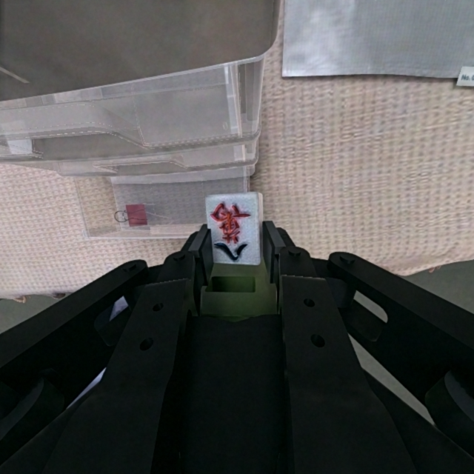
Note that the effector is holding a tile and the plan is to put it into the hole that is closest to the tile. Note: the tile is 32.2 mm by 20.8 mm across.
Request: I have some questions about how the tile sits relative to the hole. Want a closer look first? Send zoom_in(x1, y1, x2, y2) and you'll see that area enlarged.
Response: zoom_in(180, 170, 320, 310)
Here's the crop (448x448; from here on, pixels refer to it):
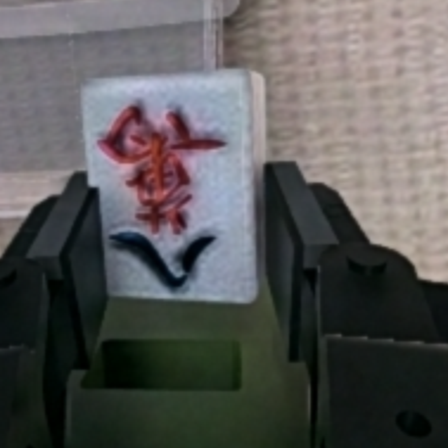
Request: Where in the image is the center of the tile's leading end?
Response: (186, 284)
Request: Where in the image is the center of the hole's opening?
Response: (165, 362)
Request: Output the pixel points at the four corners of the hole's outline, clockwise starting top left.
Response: (102, 339), (240, 339), (242, 391), (77, 389)
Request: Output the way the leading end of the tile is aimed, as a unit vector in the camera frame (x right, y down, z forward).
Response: [0.05, 0.98, 0.20]
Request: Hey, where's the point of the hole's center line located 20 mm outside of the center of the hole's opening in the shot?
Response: (160, 275)
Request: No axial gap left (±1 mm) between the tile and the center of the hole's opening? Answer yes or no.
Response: no
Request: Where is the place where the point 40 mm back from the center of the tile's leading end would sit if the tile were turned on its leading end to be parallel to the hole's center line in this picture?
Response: (178, 88)
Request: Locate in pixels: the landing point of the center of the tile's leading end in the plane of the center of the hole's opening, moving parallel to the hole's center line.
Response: (189, 361)
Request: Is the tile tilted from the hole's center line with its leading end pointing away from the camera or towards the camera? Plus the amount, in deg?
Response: towards, 1.1°
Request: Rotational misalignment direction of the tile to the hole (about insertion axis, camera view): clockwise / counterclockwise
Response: clockwise
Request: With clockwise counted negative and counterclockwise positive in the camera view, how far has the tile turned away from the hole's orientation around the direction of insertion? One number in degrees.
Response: -11.1°
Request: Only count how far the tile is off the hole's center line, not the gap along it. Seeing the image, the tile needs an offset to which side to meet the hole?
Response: The left
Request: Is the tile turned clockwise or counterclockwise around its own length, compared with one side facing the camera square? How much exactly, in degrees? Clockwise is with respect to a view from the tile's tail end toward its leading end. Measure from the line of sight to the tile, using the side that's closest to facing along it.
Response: clockwise, 16.7°
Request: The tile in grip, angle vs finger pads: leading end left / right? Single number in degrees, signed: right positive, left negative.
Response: 0.1
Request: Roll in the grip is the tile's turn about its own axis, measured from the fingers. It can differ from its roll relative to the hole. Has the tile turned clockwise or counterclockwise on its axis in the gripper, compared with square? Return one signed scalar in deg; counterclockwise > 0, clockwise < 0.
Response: -14.4
